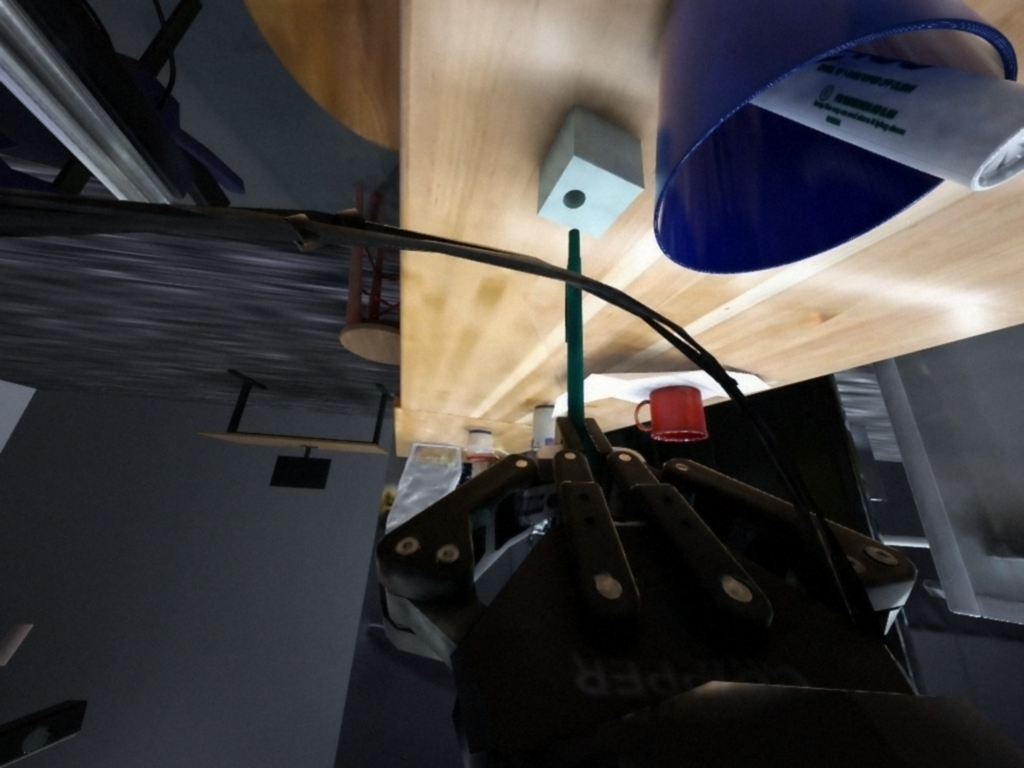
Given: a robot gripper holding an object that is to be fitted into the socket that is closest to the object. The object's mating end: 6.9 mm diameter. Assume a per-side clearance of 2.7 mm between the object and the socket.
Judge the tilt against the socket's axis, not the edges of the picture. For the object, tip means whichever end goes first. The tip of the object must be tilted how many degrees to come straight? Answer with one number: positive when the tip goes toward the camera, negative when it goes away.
-10°
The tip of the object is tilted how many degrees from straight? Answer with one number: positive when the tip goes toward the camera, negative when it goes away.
+10°
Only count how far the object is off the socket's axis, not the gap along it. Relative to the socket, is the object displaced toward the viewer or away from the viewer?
Away from the viewer
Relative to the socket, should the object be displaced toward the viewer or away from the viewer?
Toward the viewer
